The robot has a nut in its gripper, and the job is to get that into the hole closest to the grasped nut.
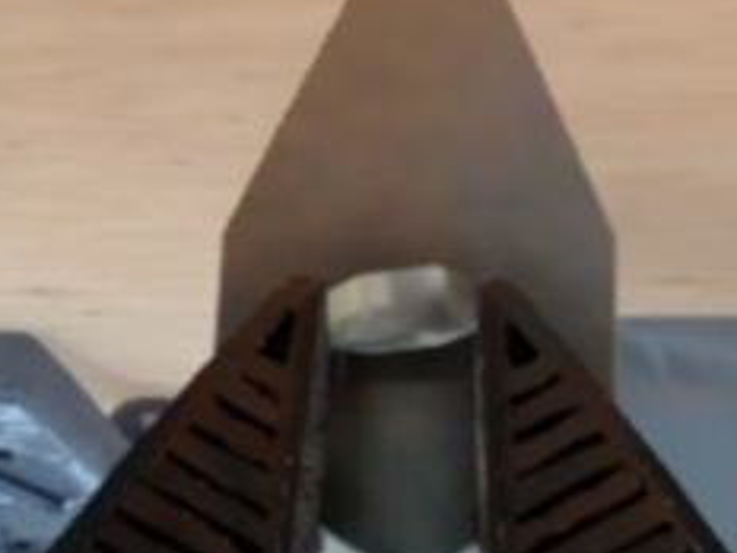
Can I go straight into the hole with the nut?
Not yet. Swing the nut's tail end 4° left and 3° up in the image, pivoting on its leading end. Roll it 9° clockwise, as seen from its tail end. Then slide it straight in.
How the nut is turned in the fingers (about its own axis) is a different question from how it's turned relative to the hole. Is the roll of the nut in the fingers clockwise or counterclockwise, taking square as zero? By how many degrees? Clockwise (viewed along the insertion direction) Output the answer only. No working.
counterclockwise, 9°
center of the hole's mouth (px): [412, 346]
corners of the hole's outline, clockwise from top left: [339, 311], [489, 314], [487, 382], [336, 379]
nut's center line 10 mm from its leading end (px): [400, 302]
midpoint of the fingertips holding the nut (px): [401, 291]
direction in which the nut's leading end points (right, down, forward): [-0.03, 0.29, 0.96]
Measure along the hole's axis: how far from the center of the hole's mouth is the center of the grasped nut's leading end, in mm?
Can't tell exactly when looking along the axis: probably 0 to 15 mm. A look from the side would help.
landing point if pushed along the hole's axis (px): [410, 343]
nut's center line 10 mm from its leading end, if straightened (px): [392, 295]
